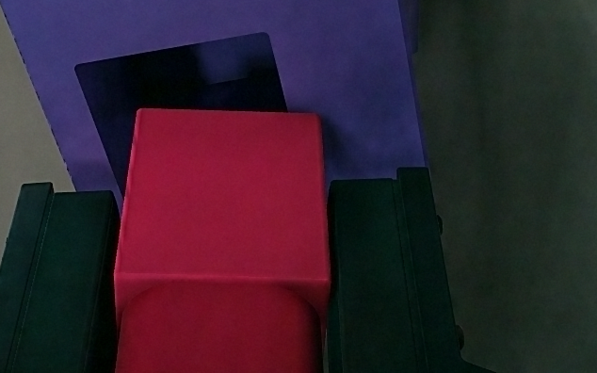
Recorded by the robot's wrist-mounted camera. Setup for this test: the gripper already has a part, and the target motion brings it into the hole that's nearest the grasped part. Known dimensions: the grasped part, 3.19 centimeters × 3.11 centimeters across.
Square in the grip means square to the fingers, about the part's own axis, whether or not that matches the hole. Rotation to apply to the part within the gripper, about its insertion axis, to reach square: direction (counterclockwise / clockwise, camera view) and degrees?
counterclockwise, 5°
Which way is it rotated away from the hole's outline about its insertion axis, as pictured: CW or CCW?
CW
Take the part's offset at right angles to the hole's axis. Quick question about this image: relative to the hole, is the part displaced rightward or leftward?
It's displaced rightward.
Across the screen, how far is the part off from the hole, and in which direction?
6.3 mm to the right
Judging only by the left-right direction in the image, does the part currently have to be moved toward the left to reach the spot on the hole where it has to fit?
Yes
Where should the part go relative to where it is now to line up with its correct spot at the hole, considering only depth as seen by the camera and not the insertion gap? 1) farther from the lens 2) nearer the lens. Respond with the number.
2
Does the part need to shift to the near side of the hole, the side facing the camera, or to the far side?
near
